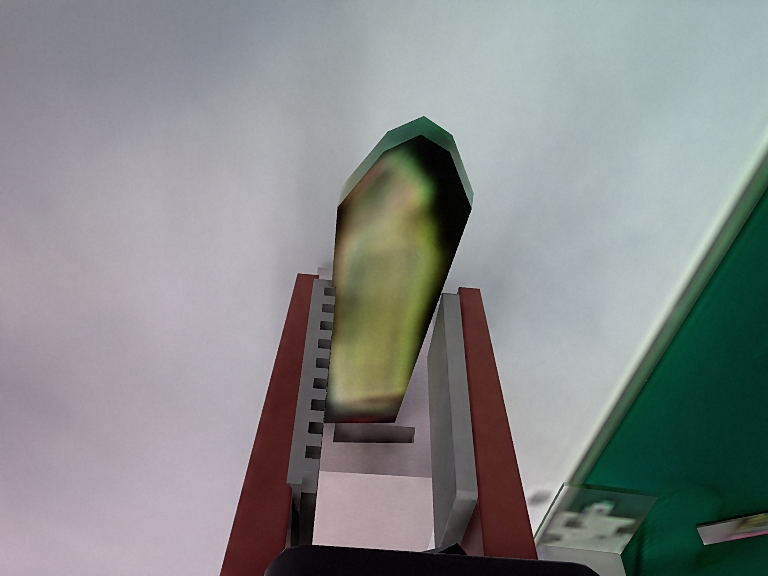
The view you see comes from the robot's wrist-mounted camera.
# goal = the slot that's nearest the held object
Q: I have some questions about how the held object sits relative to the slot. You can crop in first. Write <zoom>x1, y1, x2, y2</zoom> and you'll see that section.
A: <zoom>230, 170, 540, 480</zoom>
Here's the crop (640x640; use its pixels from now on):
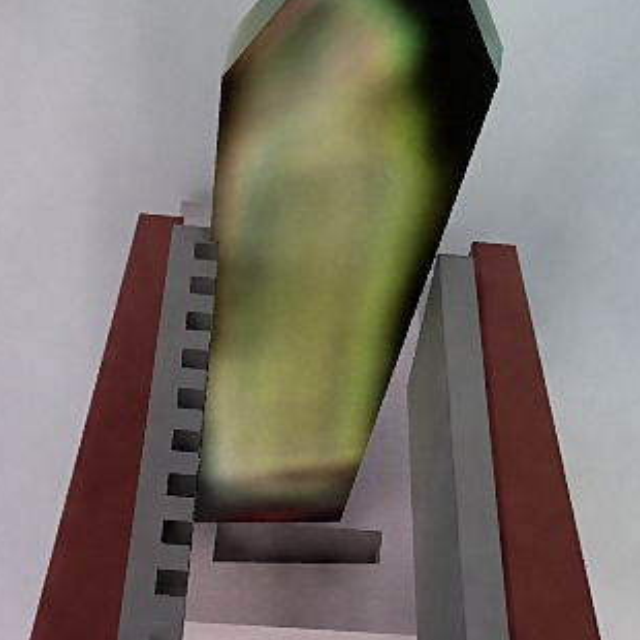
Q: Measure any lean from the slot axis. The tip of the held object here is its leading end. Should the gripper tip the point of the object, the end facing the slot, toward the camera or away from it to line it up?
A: Toward the camera
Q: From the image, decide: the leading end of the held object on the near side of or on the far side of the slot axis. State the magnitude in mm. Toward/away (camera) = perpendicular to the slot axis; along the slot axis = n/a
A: far side, 3.5 mm
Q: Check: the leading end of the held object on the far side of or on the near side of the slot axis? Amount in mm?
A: far side, 3.5 mm
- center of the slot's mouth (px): (298, 546)
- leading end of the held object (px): (267, 509)
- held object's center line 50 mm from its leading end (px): (308, 292)
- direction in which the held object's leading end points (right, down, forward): [-0.10, 0.55, 0.83]
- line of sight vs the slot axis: 39 deg
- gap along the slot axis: 1.4 mm
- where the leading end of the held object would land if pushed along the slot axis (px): (266, 517)
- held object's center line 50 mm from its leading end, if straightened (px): (315, 177)
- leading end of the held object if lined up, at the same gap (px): (299, 538)
